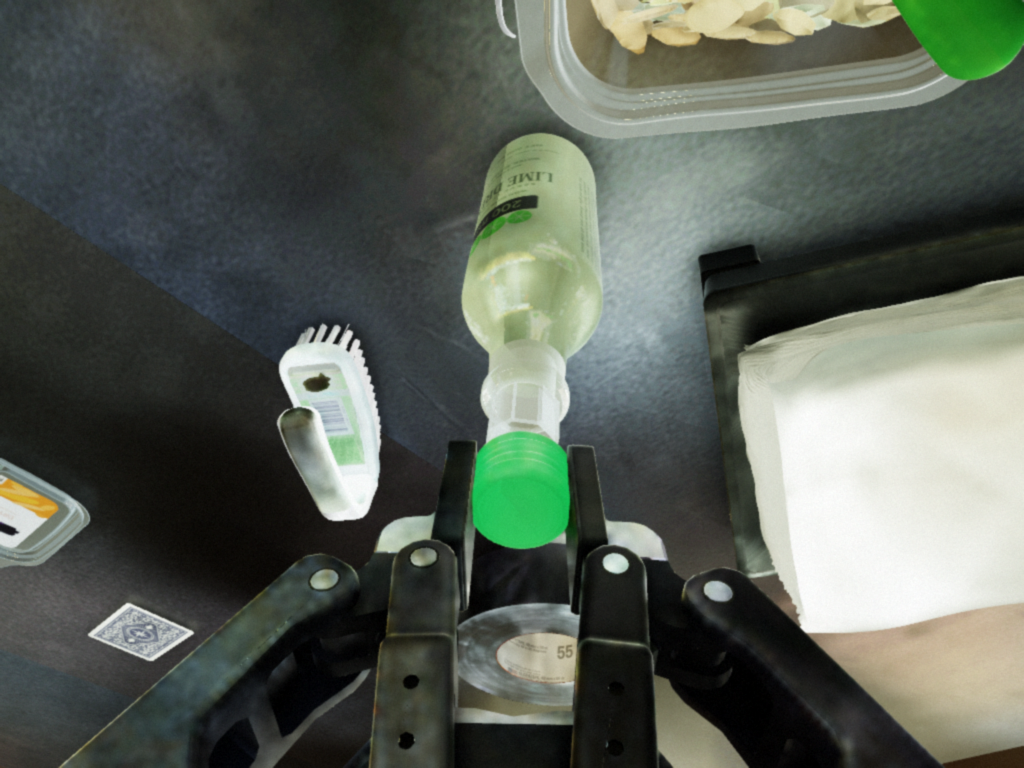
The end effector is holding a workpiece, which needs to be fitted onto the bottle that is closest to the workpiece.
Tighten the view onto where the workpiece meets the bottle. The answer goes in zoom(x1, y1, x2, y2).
zoom(430, 340, 600, 510)
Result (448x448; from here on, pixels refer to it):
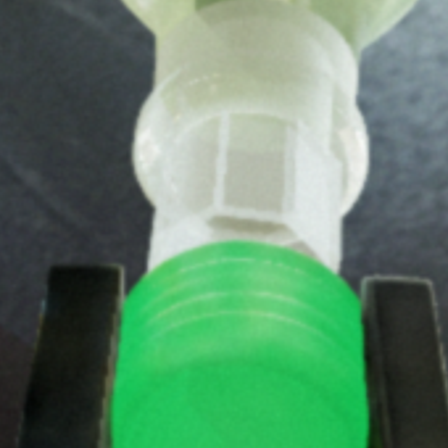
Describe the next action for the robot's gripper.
Tilt the workpiece's back end 11° farther from the camera, pivoting on its leading end. Move the workpiece 4 mm closer to the camera. Then guide it straight on.
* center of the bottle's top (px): (241, 275)
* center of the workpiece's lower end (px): (244, 335)
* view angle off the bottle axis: 46°
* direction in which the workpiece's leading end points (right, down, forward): [0.05, -0.50, 0.86]
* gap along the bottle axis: 5 mm
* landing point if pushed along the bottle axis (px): (246, 299)
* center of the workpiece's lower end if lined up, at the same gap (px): (238, 311)
